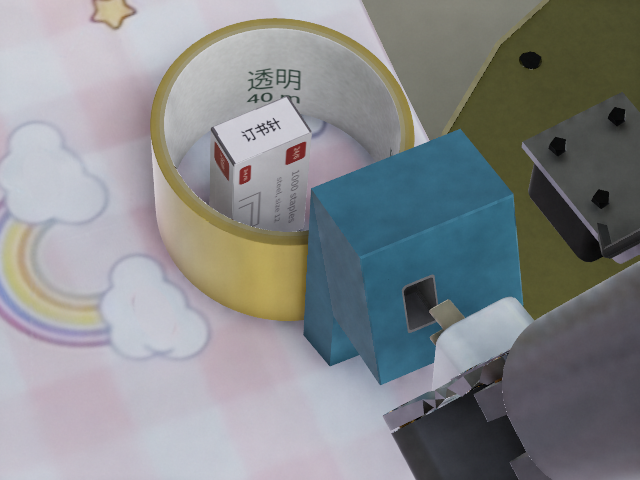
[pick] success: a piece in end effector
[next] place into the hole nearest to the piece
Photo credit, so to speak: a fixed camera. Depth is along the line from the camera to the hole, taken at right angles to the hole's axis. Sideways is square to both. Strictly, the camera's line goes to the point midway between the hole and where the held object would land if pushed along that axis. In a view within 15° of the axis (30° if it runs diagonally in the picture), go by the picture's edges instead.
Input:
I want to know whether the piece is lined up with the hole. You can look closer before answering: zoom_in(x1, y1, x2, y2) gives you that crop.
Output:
zoom_in(330, 230, 520, 420)
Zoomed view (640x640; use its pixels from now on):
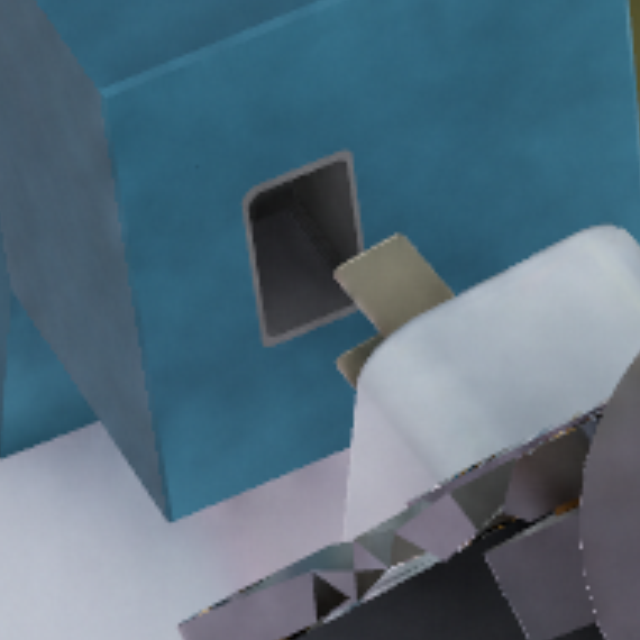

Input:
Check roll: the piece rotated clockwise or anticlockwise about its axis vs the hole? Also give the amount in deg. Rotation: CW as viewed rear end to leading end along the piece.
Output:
1° anticlockwise
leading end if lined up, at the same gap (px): (372,340)

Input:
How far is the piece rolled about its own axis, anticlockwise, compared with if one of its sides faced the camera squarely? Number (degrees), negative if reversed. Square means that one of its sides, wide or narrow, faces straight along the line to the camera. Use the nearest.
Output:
-20
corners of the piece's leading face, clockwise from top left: (330,266), (401,226), (398,323), (329,362)

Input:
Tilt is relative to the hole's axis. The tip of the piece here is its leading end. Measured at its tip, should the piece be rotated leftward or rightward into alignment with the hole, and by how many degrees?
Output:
Rightward, 2°

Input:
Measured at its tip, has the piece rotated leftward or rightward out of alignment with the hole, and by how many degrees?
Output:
Leftward, 2°
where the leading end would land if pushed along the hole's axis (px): (298,203)

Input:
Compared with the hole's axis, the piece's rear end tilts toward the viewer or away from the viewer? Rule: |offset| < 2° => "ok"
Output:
away

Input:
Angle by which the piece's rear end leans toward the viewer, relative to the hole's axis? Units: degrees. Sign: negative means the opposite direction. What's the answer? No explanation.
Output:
-14
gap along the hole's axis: 12 mm

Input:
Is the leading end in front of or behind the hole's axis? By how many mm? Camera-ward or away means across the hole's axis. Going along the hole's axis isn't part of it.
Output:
5 mm in front

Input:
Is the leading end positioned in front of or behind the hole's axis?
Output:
in front
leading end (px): (364,295)
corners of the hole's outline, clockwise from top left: (246,198), (346,156), (365,299), (267,340)
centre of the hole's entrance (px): (306,249)
